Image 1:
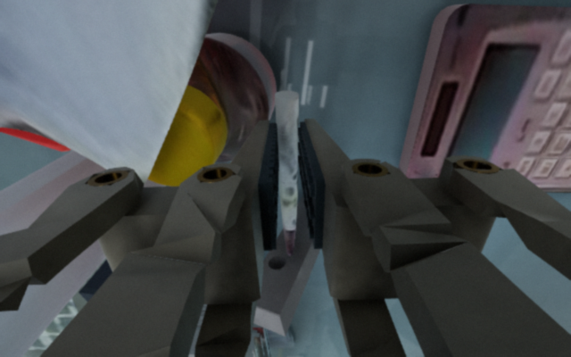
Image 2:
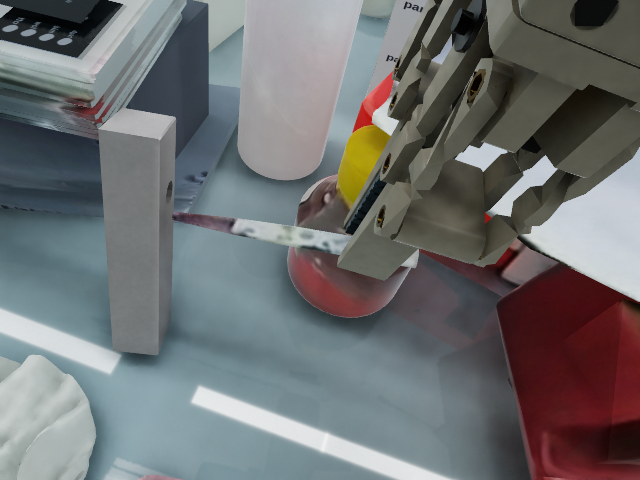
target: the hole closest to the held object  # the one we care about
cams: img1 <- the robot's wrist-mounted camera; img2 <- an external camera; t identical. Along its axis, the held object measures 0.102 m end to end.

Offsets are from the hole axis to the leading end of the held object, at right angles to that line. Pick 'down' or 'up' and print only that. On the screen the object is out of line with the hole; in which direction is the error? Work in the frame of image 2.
down
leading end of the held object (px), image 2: (173, 215)
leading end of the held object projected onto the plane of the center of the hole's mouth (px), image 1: (290, 257)
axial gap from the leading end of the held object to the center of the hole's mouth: 3.5 mm
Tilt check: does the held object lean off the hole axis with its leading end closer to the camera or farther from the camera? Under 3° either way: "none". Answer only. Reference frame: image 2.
farther
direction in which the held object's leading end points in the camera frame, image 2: [-0.98, -0.17, 0.04]
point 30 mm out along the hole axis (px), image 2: (241, 204)
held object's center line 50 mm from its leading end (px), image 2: (291, 236)
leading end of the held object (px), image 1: (290, 253)
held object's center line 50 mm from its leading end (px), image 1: (288, 195)
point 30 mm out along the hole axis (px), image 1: (268, 227)
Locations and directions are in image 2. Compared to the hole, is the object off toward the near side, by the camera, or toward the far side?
Toward the near side, 2.5 mm.
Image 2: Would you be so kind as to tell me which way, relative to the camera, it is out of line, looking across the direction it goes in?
Toward the camera
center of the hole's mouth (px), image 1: (277, 262)
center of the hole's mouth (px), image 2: (169, 193)
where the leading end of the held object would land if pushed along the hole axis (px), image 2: (165, 214)
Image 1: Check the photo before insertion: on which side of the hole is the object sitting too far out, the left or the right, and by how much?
The right, 9.1 mm
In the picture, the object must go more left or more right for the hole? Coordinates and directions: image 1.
More left
